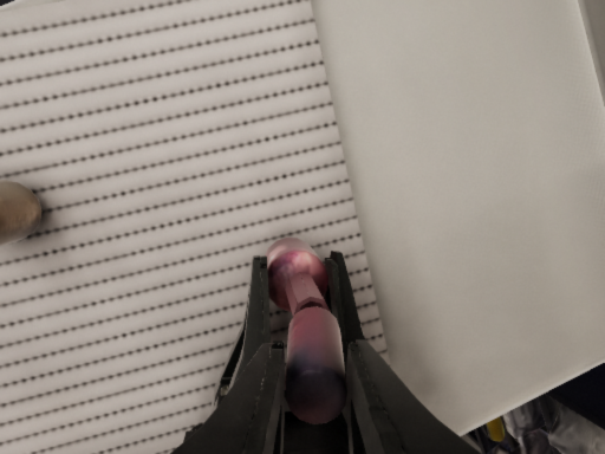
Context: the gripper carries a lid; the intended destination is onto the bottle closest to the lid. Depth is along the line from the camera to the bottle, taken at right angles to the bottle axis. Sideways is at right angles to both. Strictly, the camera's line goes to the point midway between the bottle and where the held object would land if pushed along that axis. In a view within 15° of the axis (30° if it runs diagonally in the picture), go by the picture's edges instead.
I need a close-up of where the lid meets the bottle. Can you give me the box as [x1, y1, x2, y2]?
[230, 284, 400, 454]
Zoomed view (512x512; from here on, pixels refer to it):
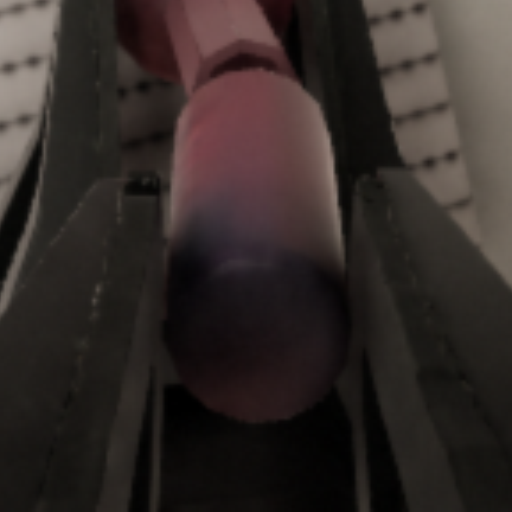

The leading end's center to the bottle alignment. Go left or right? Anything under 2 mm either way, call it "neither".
neither

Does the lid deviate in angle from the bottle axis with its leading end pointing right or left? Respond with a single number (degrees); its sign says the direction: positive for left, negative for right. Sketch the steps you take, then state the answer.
Leading end at [251, 140]
30 mm back along its center line: [257, 313]
If it were straight, that would be at [317, 300]
The difference has a component of 60.3 px left
At about 12.9 px/mm, that's 60.3 / 12.9 = 4.7 mm
Its rear end leans asin(4.7 / 30) = 9° that way, so its leading end points right
Answer: -9

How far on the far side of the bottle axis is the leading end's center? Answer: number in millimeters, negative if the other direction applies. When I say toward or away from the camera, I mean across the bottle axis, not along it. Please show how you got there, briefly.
Leading end at [251, 140], bottle at [246, 93]
Gap along the axis ≈ 6.3 mm
Pushed straight on, it lands at [241, 116]
Its miss has a component of 18.9 px away from the camera
Scale that way ≈ 8.63 px/mm
Offset = 18.9 / 8.63 = 2.2 mm
Answer: +2.2
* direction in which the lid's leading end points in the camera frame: [0.01, -0.19, 0.98]
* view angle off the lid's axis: 26 deg
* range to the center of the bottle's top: 12.9 cm
